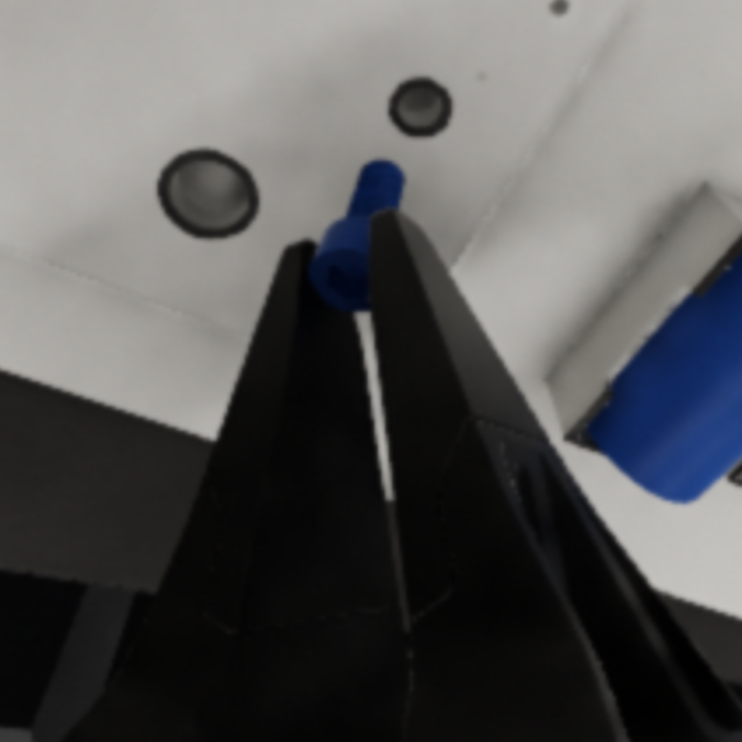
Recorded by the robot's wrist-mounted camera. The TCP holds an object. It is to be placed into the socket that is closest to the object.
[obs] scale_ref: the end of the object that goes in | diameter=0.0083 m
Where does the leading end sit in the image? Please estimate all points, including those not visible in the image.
[382, 176]
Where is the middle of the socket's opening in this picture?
[420, 108]
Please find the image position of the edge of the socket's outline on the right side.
[442, 106]
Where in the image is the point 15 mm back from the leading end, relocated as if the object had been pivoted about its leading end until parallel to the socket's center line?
[382, 218]
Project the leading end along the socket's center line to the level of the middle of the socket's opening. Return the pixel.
[382, 140]
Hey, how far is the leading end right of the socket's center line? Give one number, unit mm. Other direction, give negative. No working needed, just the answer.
-8
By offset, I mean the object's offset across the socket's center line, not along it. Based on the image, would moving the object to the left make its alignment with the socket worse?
Yes
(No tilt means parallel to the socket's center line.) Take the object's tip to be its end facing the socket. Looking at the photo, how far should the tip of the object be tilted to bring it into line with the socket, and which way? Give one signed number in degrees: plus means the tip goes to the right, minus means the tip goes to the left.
-10°
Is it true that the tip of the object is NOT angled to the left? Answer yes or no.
yes
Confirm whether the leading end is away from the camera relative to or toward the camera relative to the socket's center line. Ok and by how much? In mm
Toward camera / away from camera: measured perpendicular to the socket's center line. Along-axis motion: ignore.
6 mm away
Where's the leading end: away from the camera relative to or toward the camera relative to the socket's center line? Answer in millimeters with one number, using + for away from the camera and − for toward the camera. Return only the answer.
+6
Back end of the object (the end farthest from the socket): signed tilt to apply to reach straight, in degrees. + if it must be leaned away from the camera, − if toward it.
-6°
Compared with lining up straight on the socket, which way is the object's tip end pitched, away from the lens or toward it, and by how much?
Toward the lens, 6°
